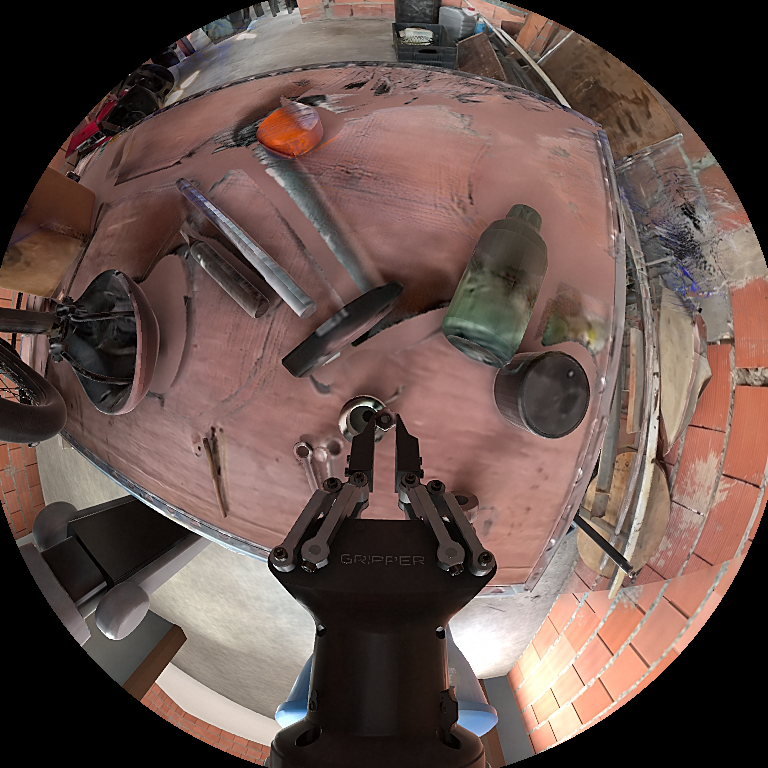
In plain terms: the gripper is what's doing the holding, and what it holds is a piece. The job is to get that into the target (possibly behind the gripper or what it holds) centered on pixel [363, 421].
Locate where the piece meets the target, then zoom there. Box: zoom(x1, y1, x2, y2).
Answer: zoom(330, 350, 460, 480)
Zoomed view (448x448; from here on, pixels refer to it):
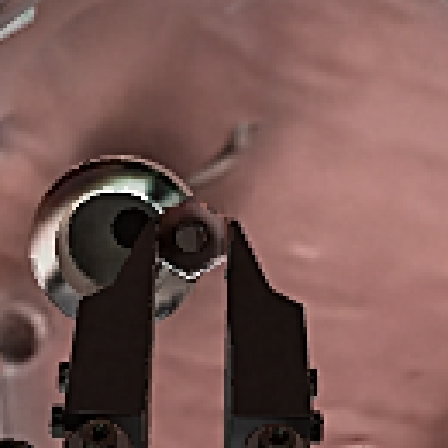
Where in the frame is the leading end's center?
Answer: x=190, y=241
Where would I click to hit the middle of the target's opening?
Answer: x=115, y=248
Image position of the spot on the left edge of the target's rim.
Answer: x=56, y=247
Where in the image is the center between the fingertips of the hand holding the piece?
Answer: x=191, y=217
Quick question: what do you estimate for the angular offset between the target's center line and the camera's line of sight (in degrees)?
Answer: 12.0 degrees
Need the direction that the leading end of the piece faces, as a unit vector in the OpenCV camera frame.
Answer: [0.00, 0.24, 0.97]
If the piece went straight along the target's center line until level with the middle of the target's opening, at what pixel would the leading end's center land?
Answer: x=191, y=237
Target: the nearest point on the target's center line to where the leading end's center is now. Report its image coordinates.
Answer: x=112, y=252
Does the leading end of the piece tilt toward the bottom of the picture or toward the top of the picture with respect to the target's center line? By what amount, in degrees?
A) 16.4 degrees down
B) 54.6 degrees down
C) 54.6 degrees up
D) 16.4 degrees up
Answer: A
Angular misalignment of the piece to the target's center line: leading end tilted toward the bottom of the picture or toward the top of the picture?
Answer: Down
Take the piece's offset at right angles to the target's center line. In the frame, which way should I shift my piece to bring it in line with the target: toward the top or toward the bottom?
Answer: bottom
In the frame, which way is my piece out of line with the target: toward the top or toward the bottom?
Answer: top
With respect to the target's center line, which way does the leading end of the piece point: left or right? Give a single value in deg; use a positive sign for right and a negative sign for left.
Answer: -1.7
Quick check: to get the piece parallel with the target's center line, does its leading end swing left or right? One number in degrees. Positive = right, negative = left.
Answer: 1.7
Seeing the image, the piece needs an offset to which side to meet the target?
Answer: The left
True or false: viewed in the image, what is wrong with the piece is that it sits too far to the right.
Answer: True
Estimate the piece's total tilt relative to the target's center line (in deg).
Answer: 16.5 degrees
